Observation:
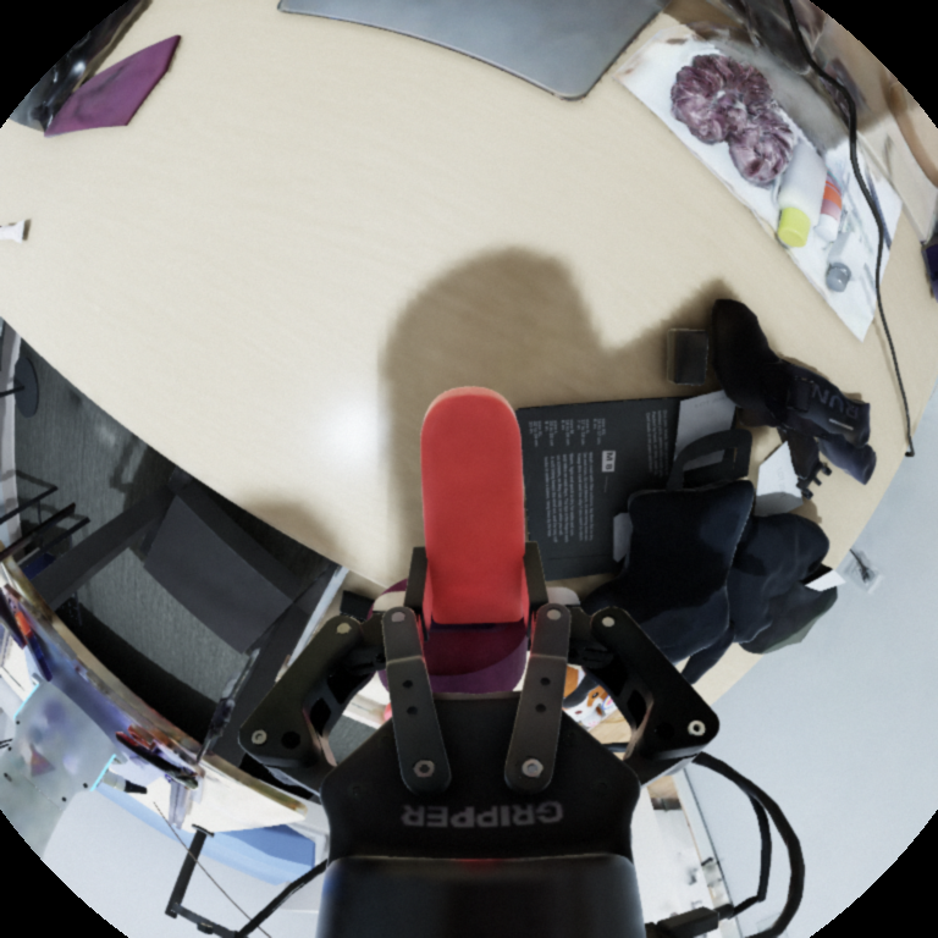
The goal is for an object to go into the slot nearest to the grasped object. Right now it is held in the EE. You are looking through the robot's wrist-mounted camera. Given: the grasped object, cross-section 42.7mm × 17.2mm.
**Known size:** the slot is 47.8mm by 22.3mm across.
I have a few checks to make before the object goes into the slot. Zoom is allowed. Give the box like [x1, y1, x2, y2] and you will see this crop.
[300, 300, 660, 660]
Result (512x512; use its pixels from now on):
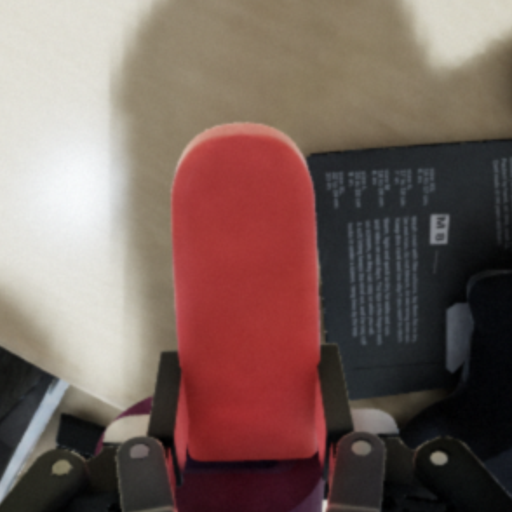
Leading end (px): (252, 441)
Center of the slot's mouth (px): (209, 447)
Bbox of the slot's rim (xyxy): [138, 426, 281, 469]
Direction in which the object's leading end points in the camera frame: [0.03, 0.88, 0.47]
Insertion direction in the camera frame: [0.03, 0.94, 0.34]
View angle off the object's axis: 41°
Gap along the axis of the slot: 1.7 mm
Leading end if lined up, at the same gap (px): (209, 443)
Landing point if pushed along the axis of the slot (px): (252, 445)
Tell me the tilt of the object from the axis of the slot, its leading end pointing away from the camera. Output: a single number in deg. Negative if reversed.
8
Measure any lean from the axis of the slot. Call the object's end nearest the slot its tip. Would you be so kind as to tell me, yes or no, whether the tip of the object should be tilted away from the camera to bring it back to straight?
No
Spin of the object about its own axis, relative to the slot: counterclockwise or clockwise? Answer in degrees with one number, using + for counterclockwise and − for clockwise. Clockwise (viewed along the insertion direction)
0
